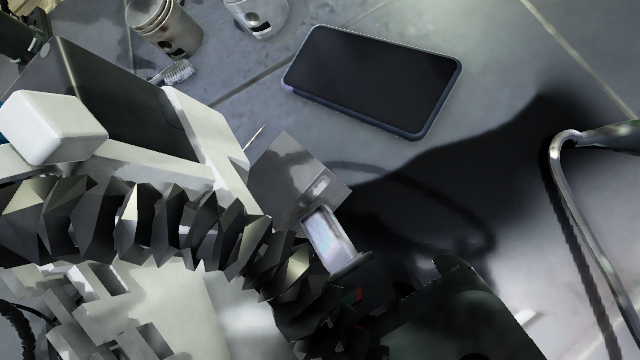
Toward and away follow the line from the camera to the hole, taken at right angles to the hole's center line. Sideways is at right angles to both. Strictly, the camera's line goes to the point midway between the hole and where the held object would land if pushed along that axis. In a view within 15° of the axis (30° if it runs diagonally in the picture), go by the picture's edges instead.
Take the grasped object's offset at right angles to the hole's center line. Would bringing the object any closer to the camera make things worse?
Yes
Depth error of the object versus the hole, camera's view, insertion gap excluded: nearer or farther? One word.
nearer
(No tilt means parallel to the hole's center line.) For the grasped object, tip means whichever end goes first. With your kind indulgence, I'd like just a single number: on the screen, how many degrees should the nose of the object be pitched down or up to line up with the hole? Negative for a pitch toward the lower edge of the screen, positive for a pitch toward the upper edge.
-13°
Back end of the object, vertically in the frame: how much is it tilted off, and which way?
13°, down
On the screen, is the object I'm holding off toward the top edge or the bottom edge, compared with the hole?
bottom
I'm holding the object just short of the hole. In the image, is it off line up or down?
down
